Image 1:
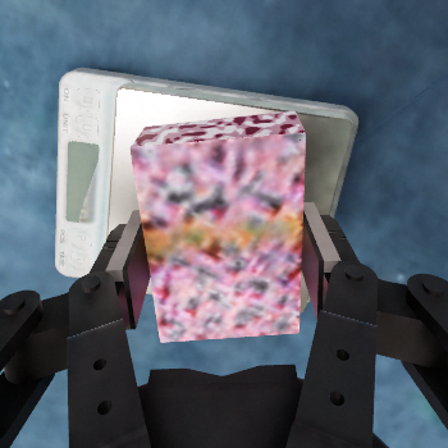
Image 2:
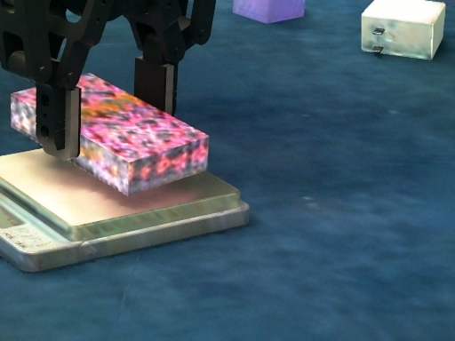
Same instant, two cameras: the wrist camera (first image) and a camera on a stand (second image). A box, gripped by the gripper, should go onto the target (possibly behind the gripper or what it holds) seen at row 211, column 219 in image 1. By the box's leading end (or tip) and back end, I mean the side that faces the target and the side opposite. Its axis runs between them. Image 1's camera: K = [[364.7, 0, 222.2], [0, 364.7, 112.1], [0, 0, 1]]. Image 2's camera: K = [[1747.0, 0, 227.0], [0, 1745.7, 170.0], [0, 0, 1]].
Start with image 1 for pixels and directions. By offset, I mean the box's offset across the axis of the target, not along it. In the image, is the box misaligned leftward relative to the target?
No
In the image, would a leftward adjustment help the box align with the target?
Yes
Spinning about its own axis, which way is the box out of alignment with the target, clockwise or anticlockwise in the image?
It's out anticlockwise.
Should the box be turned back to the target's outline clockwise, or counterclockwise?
clockwise
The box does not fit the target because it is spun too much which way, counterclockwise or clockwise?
counterclockwise
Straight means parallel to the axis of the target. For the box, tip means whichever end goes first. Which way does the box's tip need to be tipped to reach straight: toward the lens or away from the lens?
Away from the lens, by 6.4°.
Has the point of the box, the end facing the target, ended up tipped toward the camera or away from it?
Toward the camera
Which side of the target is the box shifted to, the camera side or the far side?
The camera side, 4.1 mm.
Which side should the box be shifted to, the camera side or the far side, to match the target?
The far side, 4.1 mm.
